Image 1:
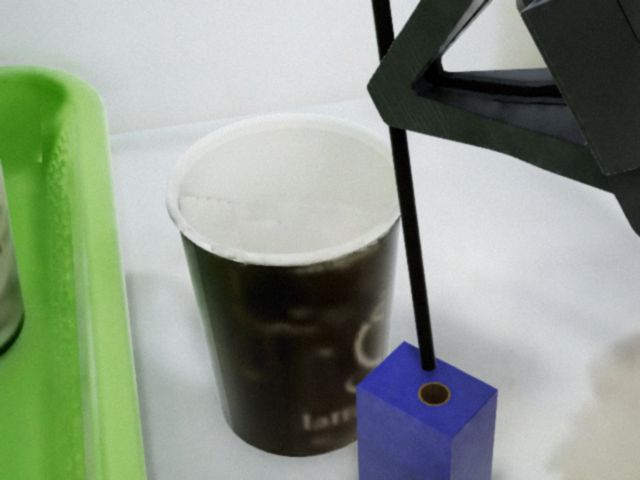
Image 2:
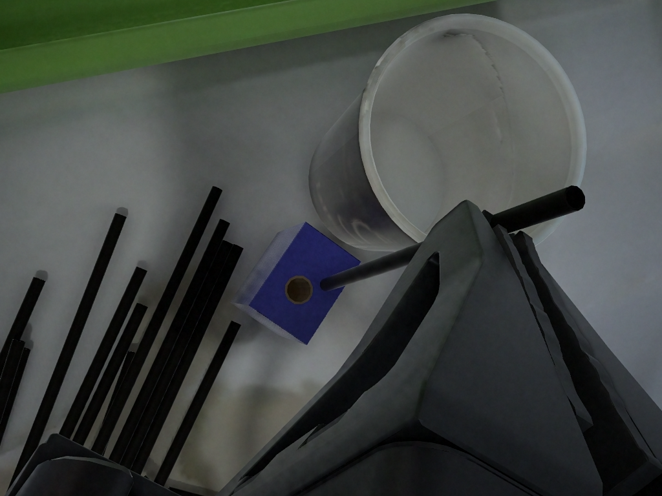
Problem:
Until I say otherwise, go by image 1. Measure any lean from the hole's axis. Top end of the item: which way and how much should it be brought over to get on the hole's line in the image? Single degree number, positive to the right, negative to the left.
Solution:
7°

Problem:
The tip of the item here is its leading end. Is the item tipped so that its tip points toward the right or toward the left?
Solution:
Its tip points toward the right.

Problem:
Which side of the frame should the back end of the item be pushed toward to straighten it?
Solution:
Right

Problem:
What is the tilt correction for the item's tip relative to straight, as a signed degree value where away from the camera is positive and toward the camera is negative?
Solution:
+5°

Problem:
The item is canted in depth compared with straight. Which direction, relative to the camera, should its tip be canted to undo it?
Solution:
Away from the camera

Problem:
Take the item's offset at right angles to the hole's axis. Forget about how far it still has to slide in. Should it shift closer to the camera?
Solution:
Yes

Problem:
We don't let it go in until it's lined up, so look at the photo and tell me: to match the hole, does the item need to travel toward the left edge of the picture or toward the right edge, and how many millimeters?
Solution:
Toward the right edge, 2 mm

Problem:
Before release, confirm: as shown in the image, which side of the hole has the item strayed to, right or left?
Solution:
Left
